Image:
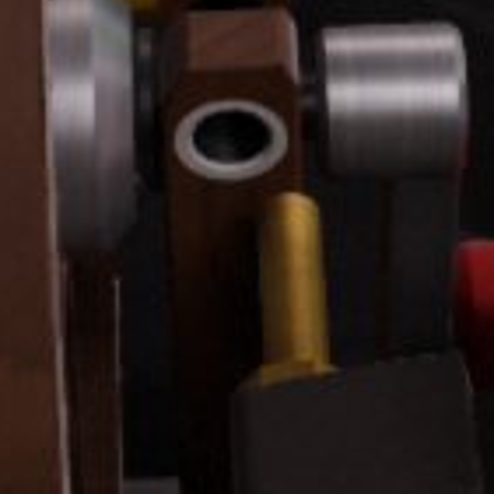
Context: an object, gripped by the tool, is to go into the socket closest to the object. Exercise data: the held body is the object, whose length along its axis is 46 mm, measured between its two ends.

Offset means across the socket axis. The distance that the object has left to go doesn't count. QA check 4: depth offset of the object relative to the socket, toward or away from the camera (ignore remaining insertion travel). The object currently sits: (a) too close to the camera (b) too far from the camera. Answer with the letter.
b
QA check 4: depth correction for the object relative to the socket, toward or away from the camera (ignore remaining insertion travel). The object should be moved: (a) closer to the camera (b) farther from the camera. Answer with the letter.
a
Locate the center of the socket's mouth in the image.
(230, 139)
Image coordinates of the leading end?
(287, 205)
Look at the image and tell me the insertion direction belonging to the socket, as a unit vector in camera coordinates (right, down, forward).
[0.08, -0.73, 0.68]
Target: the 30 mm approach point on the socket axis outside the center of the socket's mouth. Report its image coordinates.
(242, 433)
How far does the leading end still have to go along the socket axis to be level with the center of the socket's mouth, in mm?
2 mm
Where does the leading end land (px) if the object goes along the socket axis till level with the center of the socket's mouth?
(286, 191)
